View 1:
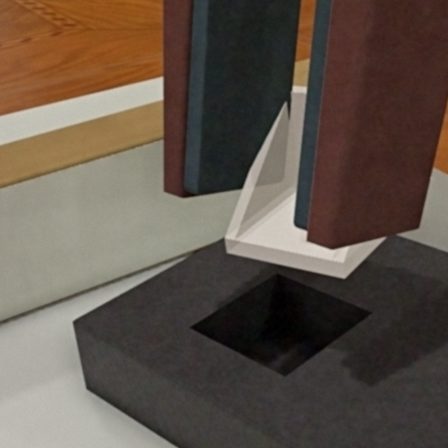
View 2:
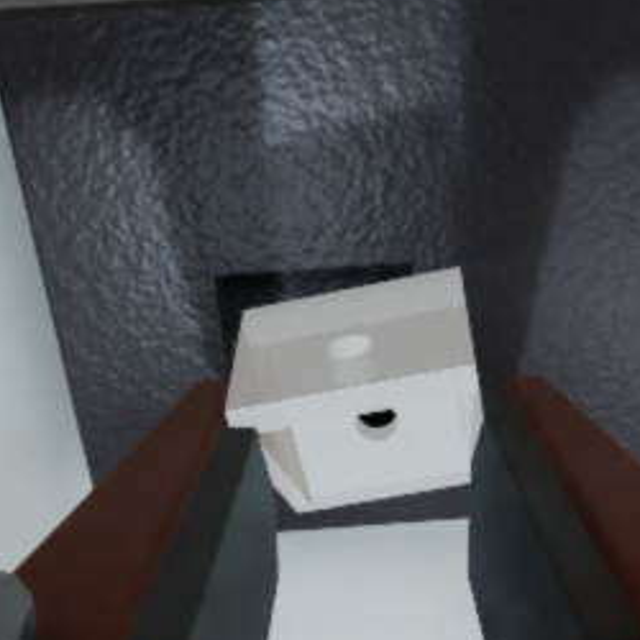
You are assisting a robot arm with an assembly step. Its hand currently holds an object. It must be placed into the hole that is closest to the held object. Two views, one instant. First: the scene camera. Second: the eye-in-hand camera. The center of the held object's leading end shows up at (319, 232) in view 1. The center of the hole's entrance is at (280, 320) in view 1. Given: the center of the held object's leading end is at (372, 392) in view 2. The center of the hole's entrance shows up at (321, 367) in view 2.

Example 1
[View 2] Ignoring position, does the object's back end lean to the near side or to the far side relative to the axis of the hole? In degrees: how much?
2° to the far side
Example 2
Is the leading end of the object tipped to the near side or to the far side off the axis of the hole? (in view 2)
Near side
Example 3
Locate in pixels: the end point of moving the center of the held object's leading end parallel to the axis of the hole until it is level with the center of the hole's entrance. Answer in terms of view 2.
(363, 326)
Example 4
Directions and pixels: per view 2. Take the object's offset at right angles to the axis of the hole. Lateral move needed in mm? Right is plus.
-5.3 mm
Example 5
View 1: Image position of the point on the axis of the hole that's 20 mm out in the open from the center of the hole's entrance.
(275, 214)
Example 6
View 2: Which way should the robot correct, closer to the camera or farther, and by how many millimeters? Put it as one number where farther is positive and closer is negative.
+4.3 mm
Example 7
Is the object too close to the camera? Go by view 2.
Yes.
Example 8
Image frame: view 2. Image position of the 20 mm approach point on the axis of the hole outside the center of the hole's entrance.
(326, 452)
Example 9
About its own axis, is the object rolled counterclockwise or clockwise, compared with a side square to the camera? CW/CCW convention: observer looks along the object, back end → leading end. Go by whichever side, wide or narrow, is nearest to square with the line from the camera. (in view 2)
Counterclockwise
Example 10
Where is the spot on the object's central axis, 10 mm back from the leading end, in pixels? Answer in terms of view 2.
(373, 443)
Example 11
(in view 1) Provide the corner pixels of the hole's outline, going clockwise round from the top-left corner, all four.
(188, 327), (277, 273), (372, 312), (285, 376)
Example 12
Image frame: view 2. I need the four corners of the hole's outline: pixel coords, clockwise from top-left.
(213, 275), (412, 261), (416, 448), (239, 460)
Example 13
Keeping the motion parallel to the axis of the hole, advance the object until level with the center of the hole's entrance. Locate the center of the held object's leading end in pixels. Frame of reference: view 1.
(321, 319)
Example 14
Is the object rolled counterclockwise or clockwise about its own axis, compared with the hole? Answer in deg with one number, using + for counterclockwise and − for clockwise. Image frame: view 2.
9
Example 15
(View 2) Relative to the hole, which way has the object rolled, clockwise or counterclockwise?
Counterclockwise
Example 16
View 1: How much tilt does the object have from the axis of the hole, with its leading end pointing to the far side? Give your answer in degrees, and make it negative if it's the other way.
-1
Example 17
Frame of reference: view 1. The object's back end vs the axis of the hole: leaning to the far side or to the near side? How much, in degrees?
1° to the far side
